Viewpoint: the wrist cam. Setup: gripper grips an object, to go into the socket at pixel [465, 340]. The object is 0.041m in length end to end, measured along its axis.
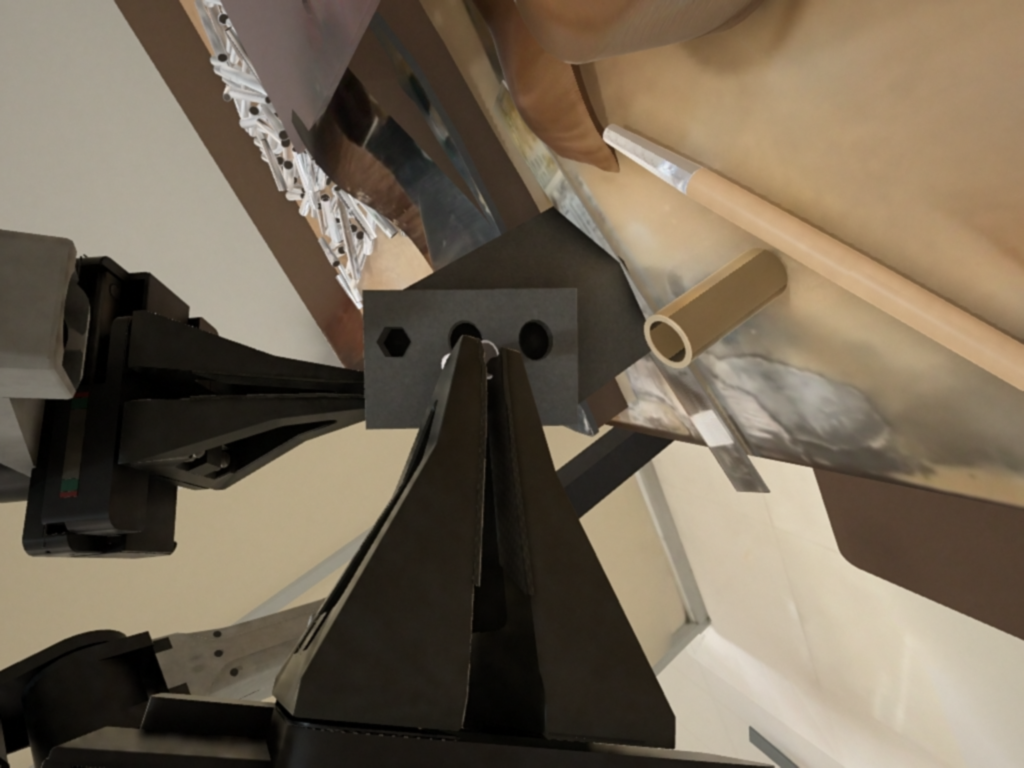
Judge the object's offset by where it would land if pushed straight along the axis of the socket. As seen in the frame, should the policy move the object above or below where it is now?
Above
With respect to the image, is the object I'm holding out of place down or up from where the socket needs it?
down
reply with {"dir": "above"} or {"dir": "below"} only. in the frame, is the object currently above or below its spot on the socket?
{"dir": "below"}
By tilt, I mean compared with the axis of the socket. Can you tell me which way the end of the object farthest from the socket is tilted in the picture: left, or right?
Right
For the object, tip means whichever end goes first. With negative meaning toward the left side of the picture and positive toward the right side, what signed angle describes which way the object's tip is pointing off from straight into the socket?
-15°
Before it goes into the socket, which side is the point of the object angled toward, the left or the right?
It's angled toward the left.
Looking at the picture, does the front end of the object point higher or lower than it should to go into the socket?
lower
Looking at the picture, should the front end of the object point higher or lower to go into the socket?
higher
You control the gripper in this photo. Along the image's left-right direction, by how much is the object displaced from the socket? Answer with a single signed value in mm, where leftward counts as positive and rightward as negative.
+4 mm
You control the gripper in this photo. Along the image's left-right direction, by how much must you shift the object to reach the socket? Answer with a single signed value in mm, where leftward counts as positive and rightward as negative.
-4 mm
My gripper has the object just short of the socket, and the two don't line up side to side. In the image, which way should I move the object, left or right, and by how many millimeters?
Right, 4 mm
